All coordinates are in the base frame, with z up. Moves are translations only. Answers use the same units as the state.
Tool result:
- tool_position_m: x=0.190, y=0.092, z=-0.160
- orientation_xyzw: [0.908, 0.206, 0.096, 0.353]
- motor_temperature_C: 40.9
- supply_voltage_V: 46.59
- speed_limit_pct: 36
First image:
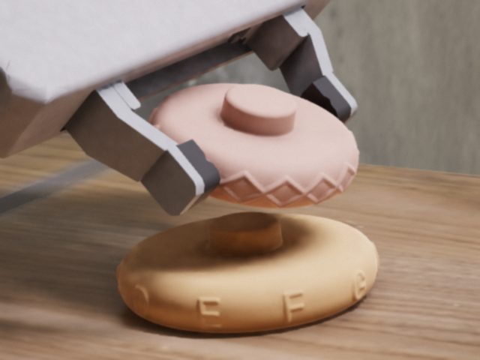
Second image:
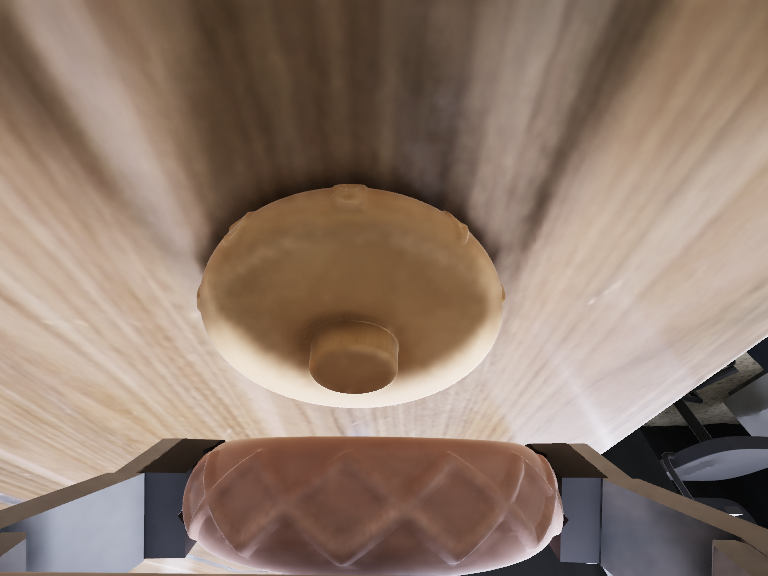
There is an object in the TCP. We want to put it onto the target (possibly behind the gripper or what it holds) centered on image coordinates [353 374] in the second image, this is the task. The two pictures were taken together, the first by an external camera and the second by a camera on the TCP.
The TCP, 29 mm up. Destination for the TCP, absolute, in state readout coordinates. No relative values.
x=0.190, y=0.092, z=-0.131
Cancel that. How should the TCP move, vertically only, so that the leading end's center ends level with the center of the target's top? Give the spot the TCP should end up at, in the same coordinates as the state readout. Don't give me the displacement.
x=0.190, y=0.092, z=-0.179
